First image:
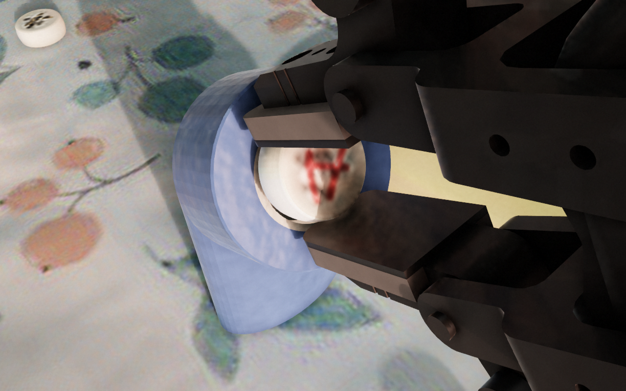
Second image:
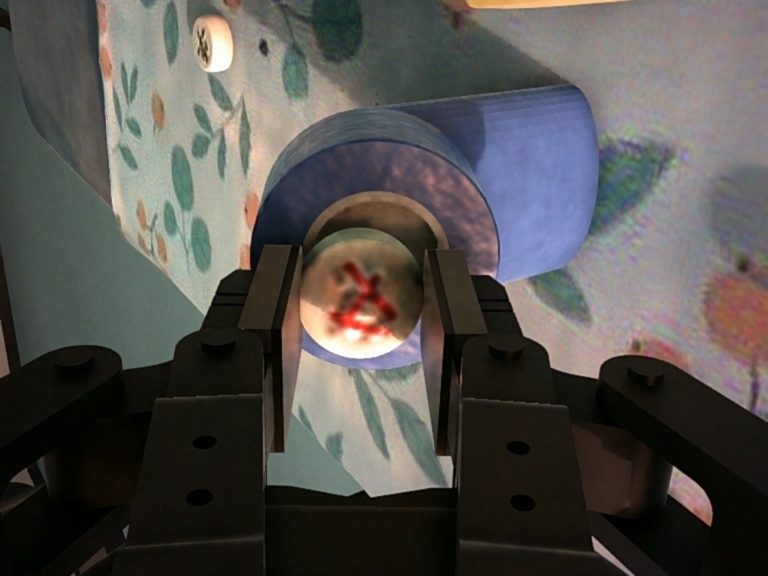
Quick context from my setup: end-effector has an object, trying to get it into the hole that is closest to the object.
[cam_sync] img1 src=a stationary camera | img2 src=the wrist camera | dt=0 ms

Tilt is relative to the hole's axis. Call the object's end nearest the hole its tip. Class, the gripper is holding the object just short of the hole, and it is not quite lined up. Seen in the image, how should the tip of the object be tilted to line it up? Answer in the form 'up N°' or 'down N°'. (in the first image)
up 5°

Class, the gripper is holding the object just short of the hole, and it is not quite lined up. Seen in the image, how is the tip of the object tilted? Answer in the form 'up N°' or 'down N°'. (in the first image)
down 5°

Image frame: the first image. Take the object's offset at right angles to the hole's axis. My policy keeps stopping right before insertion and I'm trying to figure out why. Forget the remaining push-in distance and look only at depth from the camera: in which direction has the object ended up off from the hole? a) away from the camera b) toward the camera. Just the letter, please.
b

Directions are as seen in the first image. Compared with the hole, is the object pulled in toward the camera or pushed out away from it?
Pulled in

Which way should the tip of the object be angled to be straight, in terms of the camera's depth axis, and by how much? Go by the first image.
Away from the camera, 5°
